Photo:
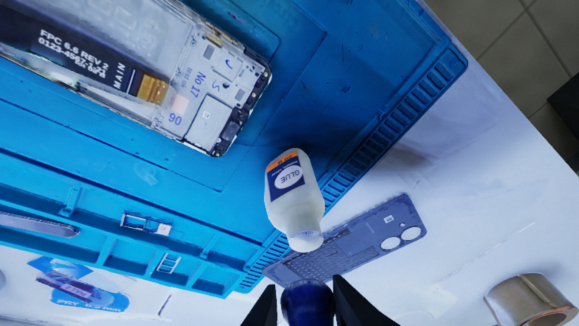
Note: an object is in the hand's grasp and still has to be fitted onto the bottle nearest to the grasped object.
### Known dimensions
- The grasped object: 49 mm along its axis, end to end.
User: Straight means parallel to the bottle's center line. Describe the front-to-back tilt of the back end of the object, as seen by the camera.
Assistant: Leaning toward the camera
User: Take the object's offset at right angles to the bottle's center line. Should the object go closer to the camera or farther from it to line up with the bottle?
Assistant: Closer
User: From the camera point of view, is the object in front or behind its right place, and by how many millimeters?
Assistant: Behind, 4.8 mm
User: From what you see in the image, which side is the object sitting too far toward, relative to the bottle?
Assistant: The left
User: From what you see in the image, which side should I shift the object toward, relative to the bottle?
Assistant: The right
